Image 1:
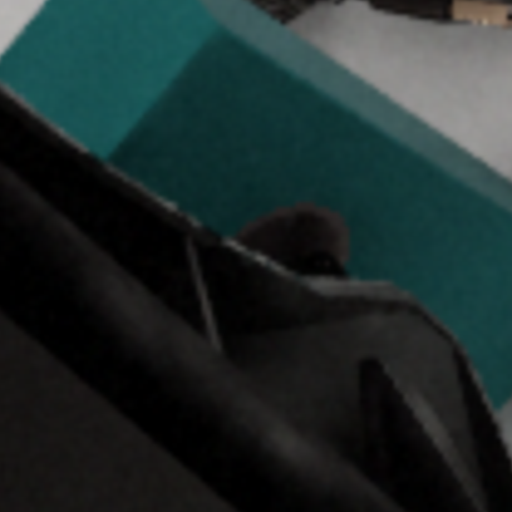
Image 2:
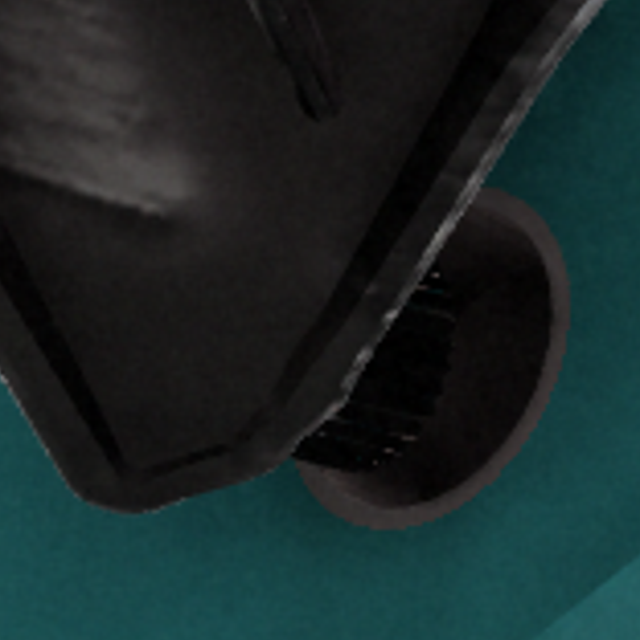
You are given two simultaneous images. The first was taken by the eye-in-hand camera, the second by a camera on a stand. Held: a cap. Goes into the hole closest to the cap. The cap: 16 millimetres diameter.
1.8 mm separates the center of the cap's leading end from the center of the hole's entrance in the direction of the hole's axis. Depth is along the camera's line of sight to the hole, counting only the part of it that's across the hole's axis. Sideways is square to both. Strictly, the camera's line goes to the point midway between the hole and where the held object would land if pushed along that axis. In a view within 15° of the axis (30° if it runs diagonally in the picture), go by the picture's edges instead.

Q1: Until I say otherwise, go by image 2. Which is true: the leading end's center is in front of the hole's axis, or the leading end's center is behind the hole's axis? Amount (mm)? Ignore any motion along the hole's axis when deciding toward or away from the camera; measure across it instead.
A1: 1.3 mm behind

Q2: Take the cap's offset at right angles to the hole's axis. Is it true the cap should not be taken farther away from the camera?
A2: Yes

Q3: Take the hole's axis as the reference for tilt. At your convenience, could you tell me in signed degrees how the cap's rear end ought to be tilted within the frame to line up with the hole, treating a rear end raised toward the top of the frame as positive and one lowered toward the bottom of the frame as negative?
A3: +9°

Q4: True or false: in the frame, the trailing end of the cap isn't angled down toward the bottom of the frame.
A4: False

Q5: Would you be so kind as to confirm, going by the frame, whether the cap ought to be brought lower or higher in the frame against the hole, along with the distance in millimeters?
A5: Higher, 1.4 mm

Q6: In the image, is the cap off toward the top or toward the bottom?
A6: Bottom

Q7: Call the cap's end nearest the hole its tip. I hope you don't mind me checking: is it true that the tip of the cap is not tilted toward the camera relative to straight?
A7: No

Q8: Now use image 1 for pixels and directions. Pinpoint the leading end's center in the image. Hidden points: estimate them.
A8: [285, 293]

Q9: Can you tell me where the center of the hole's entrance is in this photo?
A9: [272, 278]

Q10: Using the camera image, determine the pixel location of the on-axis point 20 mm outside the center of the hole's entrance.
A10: [354, 385]

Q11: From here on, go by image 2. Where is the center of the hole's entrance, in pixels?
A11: [424, 354]

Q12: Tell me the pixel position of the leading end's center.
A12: [384, 358]

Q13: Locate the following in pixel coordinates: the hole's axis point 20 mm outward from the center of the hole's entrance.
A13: [210, 253]

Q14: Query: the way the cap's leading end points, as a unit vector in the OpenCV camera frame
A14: [0.66, 0.25, 0.71]

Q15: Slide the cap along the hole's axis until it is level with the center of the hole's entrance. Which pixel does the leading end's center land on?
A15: [403, 367]

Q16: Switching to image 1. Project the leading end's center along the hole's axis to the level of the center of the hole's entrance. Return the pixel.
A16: [278, 284]
